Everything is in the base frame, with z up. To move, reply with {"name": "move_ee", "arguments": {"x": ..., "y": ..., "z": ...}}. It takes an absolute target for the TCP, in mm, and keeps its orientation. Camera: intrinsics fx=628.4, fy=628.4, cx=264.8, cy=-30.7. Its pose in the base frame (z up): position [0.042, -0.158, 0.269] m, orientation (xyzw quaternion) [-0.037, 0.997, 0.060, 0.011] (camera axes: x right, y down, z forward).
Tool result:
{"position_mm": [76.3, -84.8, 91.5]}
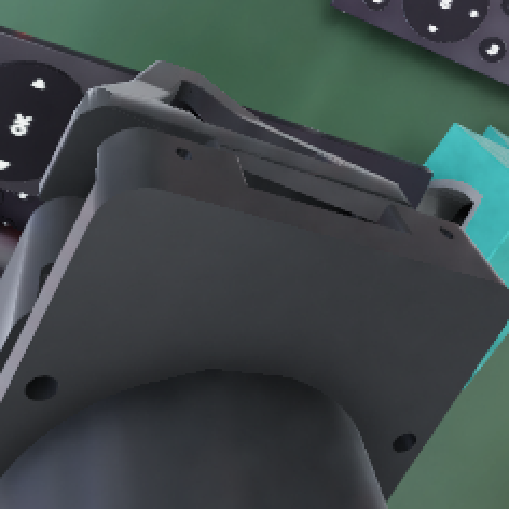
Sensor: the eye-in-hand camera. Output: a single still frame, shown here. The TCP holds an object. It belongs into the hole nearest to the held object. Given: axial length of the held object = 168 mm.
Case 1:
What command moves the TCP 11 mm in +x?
{"name": "move_ee", "arguments": {"x": 87.3, "y": -84.8, "z": 91.5}}

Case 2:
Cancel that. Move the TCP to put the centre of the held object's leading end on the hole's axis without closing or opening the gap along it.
{"name": "move_ee", "arguments": {"x": 74.5, "y": -80.7, "z": 97.1}}
